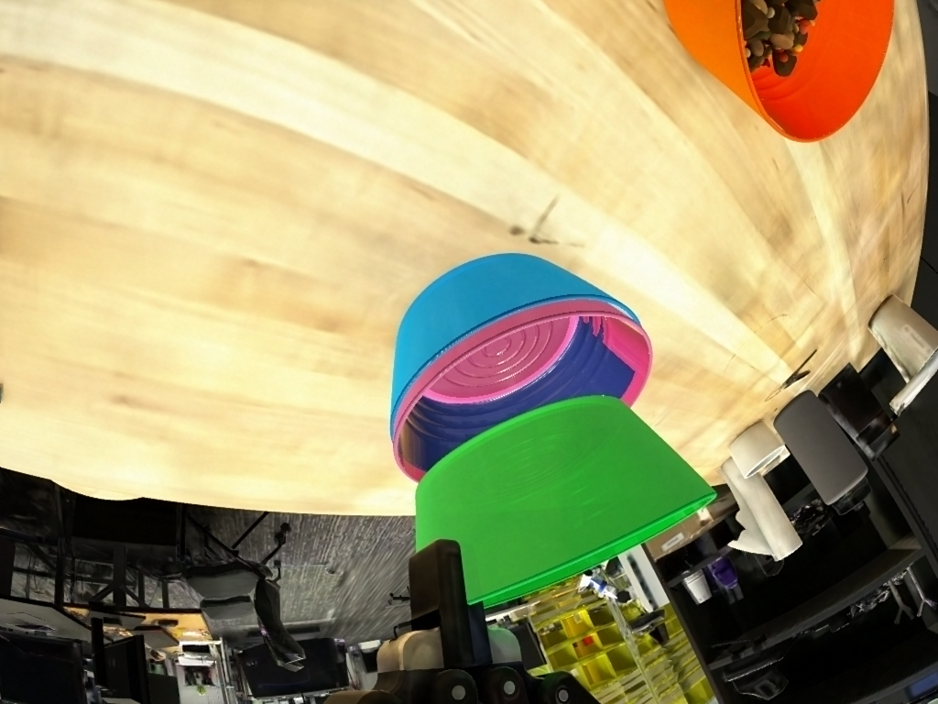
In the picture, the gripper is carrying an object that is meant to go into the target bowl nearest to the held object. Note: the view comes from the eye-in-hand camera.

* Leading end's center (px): [525, 459]
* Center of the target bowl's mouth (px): [533, 420]
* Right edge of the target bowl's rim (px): [650, 360]
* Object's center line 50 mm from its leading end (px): [574, 572]
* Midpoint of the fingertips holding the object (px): [439, 548]
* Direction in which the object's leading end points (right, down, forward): [-0.32, -0.76, 0.57]
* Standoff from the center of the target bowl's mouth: 14.5 mm
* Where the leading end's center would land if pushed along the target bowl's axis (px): [513, 431]
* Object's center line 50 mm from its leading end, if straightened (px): [576, 569]
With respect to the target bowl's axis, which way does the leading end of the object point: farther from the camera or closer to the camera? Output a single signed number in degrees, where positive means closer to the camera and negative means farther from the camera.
6
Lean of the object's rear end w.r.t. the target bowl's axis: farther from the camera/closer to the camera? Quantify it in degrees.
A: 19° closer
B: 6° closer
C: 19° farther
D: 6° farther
D
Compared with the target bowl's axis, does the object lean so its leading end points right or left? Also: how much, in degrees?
Right, 2°
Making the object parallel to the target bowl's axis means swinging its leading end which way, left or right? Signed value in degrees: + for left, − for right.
2
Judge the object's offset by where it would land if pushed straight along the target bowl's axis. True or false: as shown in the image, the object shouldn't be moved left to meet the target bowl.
True
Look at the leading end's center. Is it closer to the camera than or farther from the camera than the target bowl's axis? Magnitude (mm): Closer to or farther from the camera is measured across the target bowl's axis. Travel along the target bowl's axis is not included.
Farther, 0.4 mm
